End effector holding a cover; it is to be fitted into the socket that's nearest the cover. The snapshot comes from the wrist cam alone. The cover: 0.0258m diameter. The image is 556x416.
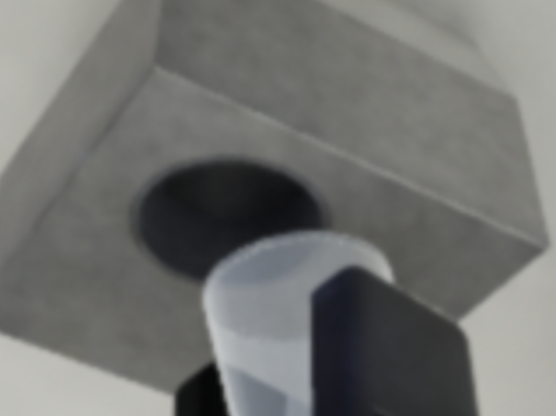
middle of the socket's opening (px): (230, 225)
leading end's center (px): (297, 287)
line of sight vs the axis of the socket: 49°
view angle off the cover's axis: 58°
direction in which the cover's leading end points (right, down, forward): [-0.09, -0.70, 0.71]
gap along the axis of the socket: 18.6 mm
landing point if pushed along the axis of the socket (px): (296, 185)

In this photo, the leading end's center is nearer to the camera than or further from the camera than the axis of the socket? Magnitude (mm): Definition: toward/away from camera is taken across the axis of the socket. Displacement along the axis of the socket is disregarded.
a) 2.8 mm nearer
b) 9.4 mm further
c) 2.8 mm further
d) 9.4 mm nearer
d

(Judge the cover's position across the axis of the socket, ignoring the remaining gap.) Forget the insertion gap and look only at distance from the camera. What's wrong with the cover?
Too close to the camera.

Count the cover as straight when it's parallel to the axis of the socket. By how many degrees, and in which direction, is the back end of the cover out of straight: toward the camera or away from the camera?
5°, away from the camera

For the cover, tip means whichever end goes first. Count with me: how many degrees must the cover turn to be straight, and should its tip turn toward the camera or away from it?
5 degrees, away from the camera.

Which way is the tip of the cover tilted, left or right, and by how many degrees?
Left, 7 degrees

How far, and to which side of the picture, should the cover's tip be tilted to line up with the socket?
7° to the right
